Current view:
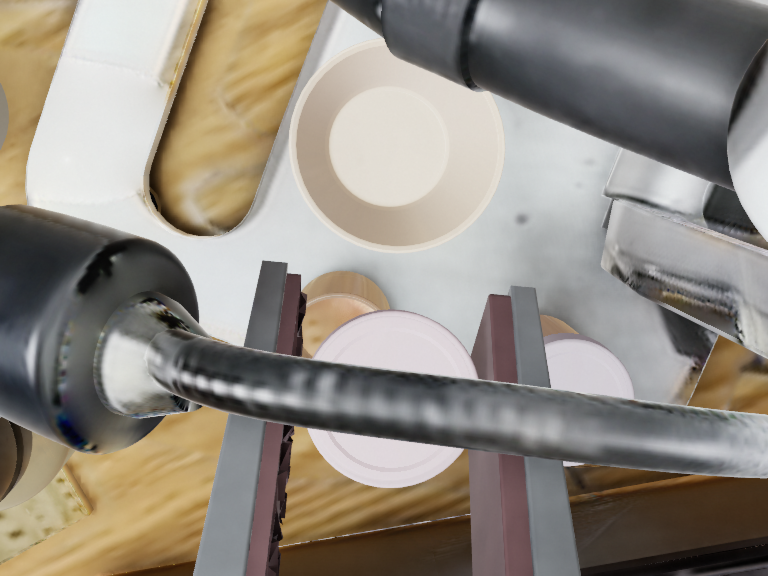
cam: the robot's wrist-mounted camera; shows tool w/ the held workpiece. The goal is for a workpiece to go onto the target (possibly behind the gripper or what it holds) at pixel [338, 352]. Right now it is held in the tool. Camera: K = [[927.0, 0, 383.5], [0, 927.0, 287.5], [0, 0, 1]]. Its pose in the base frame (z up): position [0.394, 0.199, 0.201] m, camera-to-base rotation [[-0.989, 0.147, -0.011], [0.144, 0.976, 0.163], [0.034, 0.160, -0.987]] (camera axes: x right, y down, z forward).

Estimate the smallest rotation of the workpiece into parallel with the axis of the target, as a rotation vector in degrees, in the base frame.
[-9, 3, 0]

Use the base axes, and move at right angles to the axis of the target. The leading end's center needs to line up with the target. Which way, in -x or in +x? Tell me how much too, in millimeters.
+x, 7.9 mm

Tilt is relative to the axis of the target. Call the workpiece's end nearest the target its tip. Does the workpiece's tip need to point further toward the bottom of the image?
No

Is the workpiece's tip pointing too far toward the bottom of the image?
Yes

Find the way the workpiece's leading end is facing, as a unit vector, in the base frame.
[0.04, 0.16, -0.99]

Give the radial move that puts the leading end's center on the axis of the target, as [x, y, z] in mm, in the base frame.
[7.9, 1.6, 0.0]

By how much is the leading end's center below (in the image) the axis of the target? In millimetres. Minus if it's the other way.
-2.7
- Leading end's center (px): x=389, y=395
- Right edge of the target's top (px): x=399, y=351
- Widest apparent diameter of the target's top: 122 px
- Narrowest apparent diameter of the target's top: 117 px
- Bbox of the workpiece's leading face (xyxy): [303, 309, 474, 480]
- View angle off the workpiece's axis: 7 deg
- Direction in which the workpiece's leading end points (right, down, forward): [-0.05, 0.00, 1.00]
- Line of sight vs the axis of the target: 13 deg

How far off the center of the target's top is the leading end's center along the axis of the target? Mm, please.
Hard to tell from nearly end-on: roughly 31 to 49 mm. A look from the side would help.
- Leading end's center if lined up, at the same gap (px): x=334, y=414
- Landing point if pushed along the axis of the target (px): x=380, y=336
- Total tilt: 10 deg
